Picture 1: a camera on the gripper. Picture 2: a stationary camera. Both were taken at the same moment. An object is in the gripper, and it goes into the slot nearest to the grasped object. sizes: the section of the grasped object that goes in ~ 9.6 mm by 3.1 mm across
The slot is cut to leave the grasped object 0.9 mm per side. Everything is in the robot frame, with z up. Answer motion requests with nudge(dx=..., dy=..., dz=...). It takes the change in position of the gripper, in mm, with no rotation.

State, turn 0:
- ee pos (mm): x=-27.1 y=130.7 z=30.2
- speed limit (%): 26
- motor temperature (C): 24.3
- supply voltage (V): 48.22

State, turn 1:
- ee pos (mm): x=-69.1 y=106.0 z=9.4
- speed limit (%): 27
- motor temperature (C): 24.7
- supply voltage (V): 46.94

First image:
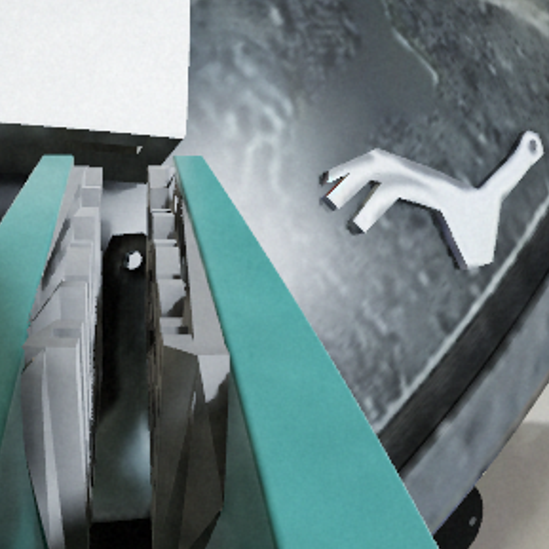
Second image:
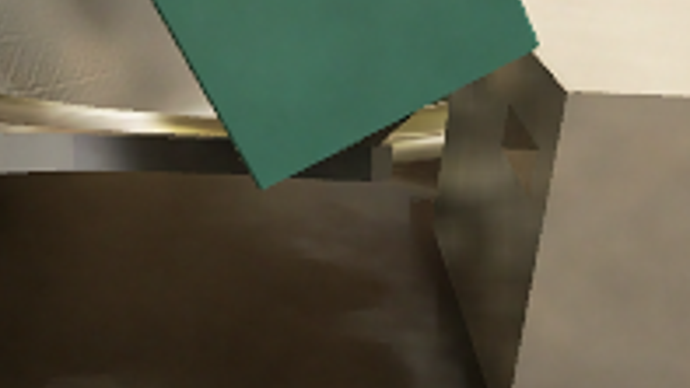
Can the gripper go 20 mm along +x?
nudge(dx=20.0, dy=0.0, dz=0.0)
